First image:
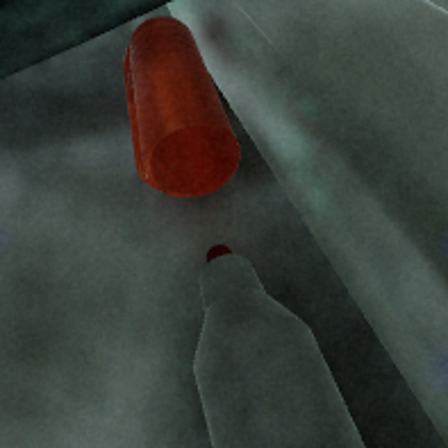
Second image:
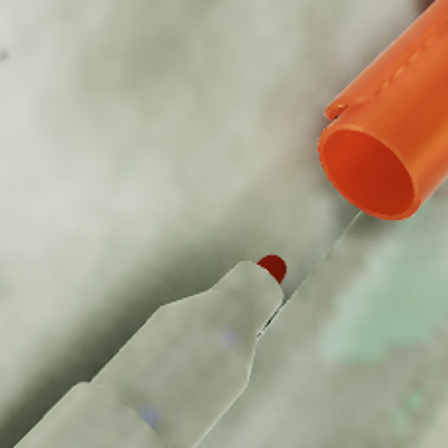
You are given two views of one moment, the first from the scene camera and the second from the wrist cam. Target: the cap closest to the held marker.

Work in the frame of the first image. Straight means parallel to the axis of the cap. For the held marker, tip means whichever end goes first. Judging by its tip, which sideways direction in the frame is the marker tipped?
Left
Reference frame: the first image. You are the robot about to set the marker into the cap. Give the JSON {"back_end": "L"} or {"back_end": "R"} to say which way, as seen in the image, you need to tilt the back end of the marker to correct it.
{"back_end": "L"}
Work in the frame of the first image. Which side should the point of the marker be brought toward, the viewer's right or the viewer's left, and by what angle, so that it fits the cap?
The viewer's right, 3°
